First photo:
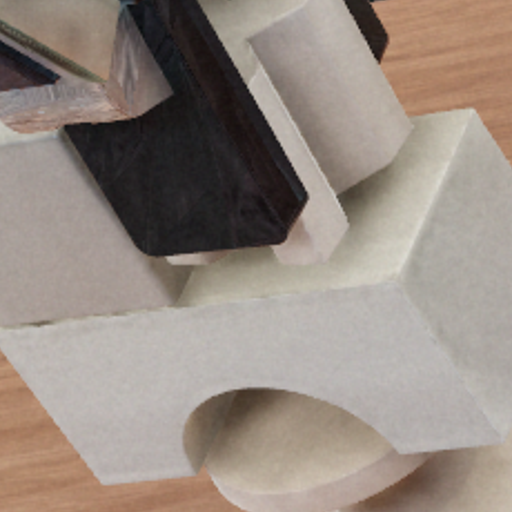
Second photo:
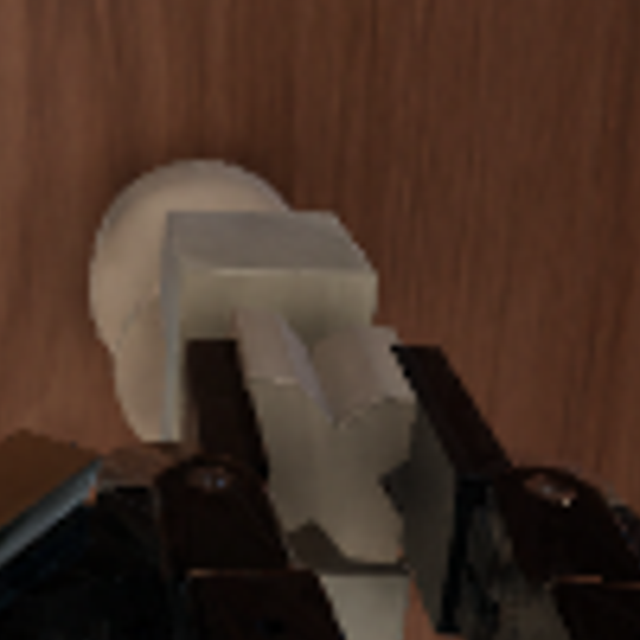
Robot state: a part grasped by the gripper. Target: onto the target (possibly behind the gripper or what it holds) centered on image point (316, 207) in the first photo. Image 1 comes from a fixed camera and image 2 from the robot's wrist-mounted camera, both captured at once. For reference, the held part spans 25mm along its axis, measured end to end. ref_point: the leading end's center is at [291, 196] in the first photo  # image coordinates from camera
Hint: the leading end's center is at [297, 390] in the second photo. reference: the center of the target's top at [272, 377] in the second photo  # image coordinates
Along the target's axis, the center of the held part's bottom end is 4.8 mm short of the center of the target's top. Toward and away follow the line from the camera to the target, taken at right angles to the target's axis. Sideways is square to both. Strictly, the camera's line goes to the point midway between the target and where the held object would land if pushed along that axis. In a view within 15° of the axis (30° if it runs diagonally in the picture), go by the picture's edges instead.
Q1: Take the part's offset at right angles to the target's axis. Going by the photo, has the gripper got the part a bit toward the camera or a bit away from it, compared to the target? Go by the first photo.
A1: A bit toward the camera, 2.4 mm.
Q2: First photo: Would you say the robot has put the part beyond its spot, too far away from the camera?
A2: No
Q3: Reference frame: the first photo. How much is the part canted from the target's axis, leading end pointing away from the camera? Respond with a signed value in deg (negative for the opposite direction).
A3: -0.1
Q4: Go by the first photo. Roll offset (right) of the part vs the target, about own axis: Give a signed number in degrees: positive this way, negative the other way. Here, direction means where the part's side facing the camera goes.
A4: -6.5
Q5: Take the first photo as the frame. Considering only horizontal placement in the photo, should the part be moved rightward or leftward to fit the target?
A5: It should be moved rightward.
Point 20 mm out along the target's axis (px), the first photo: [236, 87]
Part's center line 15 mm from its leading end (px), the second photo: [312, 437]
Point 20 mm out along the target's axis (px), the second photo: [295, 444]
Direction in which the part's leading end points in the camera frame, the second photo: [0.02, -0.28, 0.96]
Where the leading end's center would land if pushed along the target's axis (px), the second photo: [291, 376]
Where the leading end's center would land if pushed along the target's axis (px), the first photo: [310, 224]
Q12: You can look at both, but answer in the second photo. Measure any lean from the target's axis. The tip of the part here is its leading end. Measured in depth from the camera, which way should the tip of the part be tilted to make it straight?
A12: Toward the camera
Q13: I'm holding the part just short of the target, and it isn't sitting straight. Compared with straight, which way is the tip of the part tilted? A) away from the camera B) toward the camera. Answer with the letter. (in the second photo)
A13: A
